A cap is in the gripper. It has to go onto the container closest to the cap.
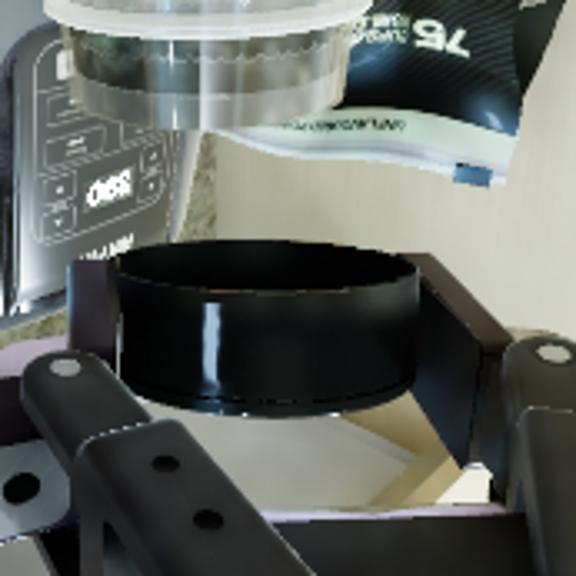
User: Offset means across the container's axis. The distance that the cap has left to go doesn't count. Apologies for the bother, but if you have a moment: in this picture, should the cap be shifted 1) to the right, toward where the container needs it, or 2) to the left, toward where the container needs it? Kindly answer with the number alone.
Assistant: 2

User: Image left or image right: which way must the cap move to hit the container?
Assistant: Image left

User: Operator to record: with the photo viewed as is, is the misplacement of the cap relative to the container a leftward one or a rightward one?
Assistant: Rightward

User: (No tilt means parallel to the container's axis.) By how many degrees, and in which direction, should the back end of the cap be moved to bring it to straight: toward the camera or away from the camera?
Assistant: 16.5°, away from the camera

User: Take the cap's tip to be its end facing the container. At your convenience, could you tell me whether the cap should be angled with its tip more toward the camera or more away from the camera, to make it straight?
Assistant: Toward

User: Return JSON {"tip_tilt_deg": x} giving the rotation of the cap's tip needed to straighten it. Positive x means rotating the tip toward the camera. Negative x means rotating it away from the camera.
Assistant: {"tip_tilt_deg": 16.5}

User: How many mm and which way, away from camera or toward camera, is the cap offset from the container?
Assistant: 13 mm toward the camera.

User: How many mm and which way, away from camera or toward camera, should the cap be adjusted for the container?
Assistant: 13 mm away from the camera.

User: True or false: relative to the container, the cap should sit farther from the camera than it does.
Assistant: True
